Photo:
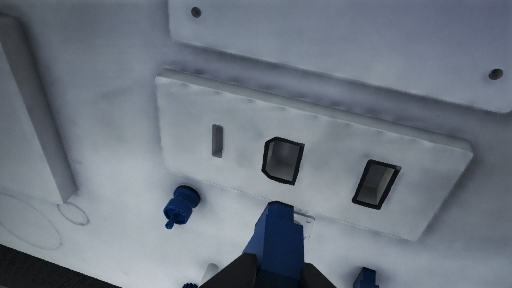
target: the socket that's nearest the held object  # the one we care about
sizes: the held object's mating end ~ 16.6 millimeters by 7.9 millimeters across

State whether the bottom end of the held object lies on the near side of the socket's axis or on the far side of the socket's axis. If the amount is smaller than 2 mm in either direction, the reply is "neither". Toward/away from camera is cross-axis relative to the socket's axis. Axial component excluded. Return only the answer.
neither
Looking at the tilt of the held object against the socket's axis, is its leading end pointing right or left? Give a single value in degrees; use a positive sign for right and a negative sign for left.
-11
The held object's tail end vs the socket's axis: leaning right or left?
Right
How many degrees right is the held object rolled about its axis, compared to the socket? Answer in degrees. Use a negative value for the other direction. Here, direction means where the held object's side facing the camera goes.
15
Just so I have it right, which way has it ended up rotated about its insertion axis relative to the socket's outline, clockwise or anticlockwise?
Clockwise
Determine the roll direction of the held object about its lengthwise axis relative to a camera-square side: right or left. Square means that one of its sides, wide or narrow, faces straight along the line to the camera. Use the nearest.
Right
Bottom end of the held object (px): [272, 217]
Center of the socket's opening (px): [281, 161]
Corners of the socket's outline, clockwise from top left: [270, 138], [300, 146], [291, 182], [264, 175]
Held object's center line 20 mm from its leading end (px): [269, 272]
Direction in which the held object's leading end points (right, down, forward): [0.08, -0.61, 0.79]
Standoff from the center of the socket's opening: 29 mm
